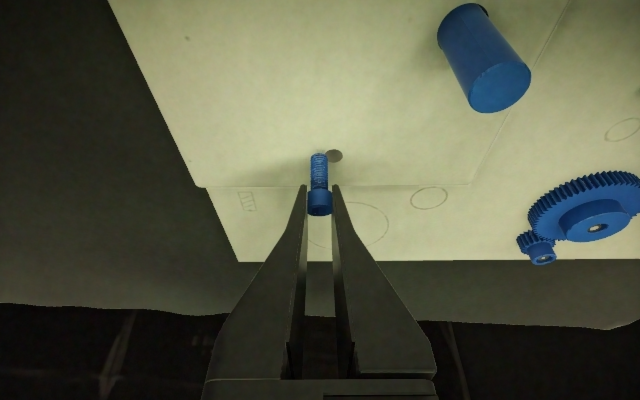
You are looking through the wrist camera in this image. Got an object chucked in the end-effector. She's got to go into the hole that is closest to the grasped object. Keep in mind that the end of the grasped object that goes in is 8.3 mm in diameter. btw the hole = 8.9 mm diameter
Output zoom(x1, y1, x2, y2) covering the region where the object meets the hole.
zoom(260, 130, 360, 230)
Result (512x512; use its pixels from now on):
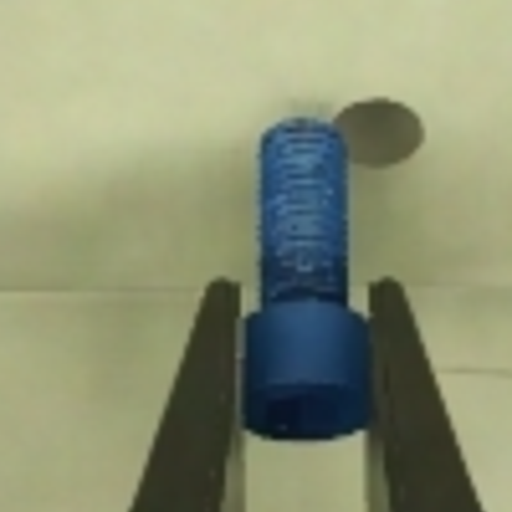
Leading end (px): (302, 143)
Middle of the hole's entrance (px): (376, 135)
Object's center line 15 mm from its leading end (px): (305, 280)
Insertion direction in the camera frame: [0.00, -0.78, 0.63]
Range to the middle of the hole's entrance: 15.8 cm
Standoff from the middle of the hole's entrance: 2.2 mm
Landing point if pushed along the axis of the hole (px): (302, 127)
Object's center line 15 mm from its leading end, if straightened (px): (302, 260)
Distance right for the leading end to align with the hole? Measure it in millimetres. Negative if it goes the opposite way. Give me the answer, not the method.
+7.1
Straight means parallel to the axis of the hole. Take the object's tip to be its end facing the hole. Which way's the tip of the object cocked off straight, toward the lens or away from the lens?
Toward
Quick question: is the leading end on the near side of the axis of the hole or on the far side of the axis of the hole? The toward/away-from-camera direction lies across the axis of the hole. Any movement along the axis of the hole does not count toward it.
Near side
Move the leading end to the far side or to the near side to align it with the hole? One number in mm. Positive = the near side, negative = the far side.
-1.3
